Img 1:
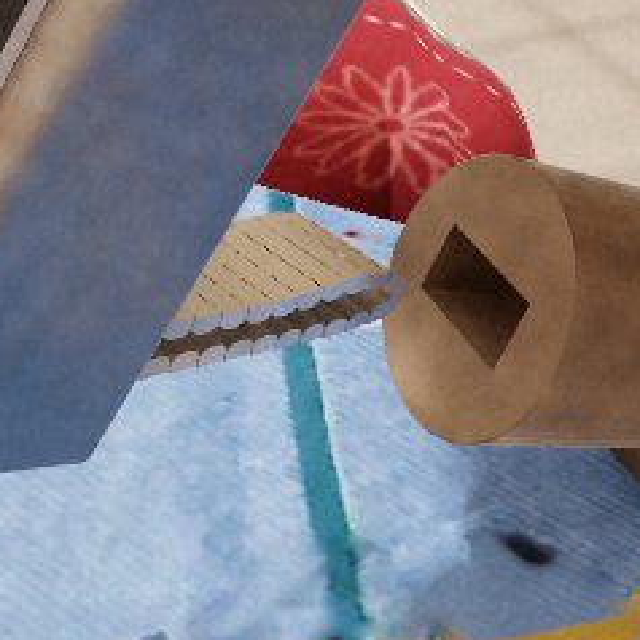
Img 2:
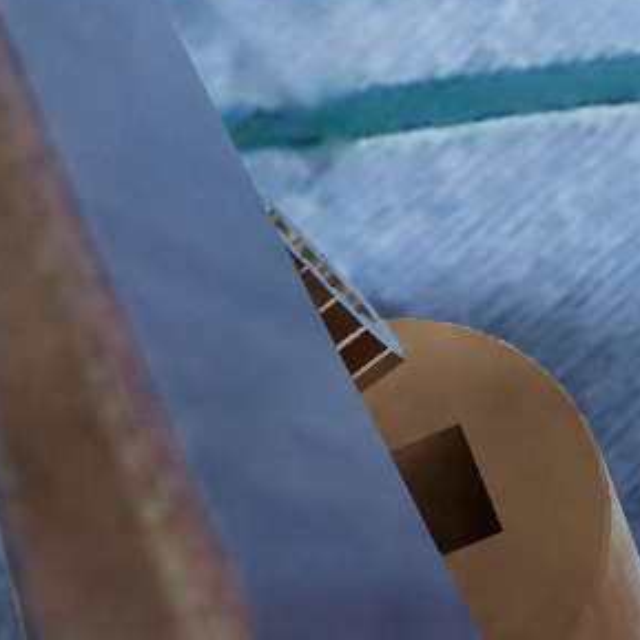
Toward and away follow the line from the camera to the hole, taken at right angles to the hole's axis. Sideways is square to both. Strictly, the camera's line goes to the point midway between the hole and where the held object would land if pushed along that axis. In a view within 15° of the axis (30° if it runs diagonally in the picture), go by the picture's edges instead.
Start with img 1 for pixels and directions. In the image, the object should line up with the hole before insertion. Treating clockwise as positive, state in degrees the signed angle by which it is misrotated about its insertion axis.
-7°

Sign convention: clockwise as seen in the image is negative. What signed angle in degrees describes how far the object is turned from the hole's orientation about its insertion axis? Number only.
7

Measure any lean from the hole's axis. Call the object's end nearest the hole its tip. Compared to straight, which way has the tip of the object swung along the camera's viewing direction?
Away from the camera

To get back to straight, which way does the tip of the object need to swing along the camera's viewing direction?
Toward the camera

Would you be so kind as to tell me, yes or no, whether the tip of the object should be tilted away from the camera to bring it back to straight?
No

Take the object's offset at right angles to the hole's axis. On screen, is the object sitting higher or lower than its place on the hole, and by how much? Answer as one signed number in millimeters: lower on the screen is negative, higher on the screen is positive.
+2.2 mm

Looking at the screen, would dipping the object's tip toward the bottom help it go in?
Yes
